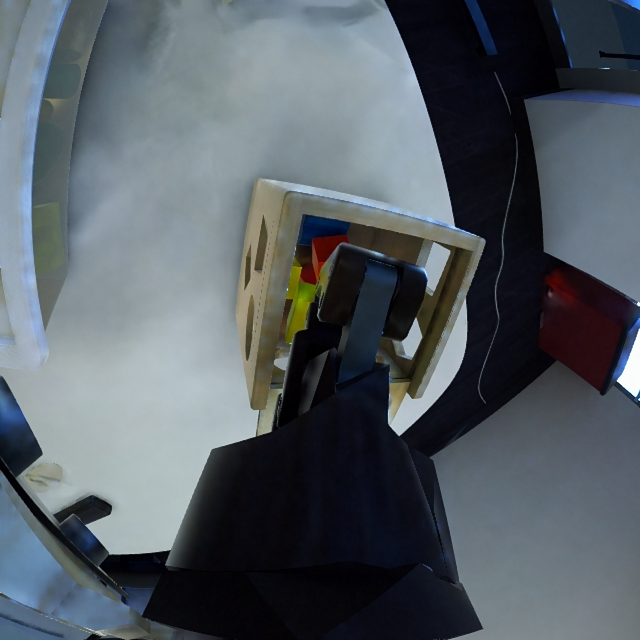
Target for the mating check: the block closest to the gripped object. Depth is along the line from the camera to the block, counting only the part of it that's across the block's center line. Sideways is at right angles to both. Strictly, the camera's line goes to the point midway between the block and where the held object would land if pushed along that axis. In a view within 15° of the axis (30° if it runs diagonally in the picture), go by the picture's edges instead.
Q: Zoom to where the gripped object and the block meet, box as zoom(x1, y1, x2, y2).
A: zoom(220, 200, 360, 340)
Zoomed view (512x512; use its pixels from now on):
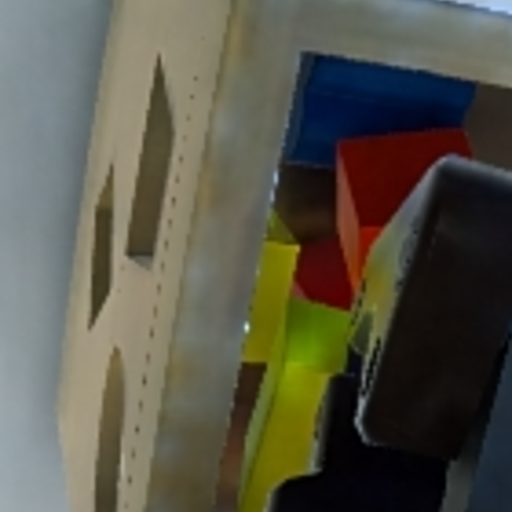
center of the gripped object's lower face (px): (344, 389)
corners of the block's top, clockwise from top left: (166, 231), (301, 243), (277, 366), (148, 357)
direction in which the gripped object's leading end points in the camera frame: [-0.04, -0.46, 0.89]
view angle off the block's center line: 24 degrees
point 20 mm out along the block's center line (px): (242, 337)
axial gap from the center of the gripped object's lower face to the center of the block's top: 47 mm
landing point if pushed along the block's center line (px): (284, 296)
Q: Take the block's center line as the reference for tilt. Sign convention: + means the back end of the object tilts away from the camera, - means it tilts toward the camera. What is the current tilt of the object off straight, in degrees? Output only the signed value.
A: -9
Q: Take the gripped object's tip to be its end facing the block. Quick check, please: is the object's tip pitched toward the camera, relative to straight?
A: No
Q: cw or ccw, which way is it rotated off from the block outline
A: cw
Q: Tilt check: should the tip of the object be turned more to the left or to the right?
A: left
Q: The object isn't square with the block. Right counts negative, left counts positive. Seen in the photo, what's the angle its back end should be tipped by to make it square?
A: -13°
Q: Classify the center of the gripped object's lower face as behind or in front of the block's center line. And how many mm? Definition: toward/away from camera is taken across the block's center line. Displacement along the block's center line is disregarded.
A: 6 mm behind
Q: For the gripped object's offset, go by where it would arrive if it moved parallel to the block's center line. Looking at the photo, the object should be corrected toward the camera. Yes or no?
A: Yes
